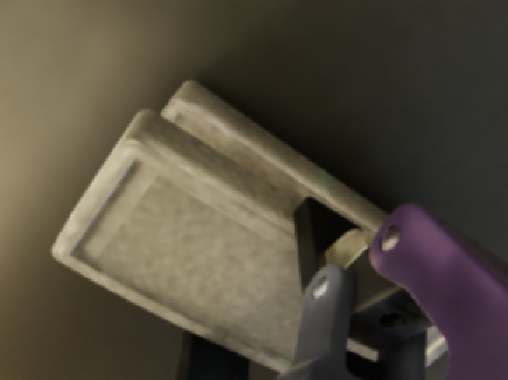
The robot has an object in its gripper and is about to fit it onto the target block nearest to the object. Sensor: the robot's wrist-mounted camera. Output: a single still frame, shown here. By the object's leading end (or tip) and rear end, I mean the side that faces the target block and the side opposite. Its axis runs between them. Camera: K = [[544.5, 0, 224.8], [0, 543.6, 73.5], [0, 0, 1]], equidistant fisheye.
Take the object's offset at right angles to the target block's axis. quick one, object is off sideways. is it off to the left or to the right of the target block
to the left
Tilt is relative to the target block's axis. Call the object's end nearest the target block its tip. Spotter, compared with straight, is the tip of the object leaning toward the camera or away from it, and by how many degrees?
Away from the camera, 2°
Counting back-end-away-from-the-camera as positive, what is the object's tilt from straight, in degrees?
-2 degrees
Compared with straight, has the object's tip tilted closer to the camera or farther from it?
Farther from the camera.
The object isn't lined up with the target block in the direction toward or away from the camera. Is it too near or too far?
Too near
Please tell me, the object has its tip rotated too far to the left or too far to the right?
Too far to the left.
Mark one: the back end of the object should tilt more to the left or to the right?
left
